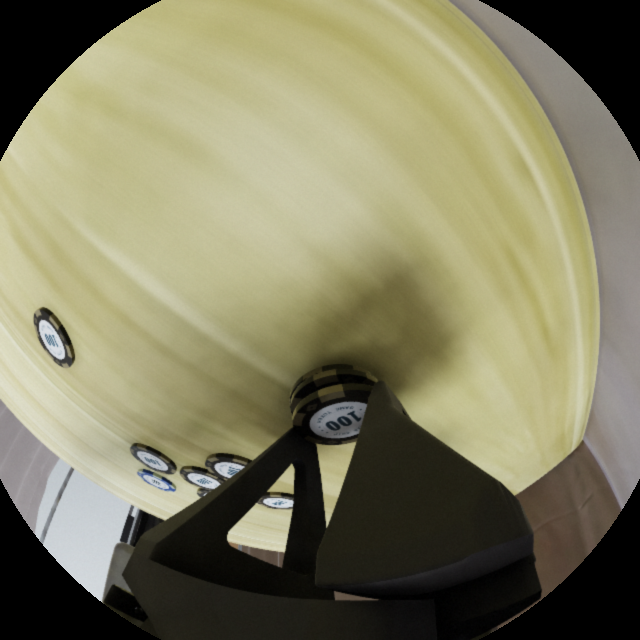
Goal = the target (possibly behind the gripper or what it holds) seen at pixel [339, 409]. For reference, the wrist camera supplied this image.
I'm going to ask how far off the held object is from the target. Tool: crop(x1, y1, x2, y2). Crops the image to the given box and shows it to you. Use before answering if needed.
crop(230, 300, 400, 470)
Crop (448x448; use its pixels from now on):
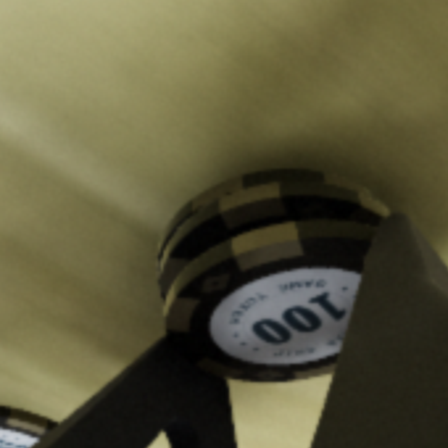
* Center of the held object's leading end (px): [295, 304]
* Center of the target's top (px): [287, 289]
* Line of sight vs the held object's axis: 56°
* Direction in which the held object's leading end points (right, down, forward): [-0.09, -0.54, 0.83]
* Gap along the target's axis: 3.0 mm
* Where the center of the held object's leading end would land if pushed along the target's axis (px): [293, 290]

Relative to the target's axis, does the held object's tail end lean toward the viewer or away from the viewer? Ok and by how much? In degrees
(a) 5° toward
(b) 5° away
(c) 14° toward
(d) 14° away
b

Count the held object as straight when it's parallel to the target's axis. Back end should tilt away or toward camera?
toward

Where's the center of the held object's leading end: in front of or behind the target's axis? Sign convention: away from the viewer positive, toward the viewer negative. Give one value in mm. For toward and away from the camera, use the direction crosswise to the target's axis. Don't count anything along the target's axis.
0.5

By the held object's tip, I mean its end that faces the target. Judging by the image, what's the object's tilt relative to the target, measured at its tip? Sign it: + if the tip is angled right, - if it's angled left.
-2°

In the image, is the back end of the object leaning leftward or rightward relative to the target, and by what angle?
Rightward, 2°
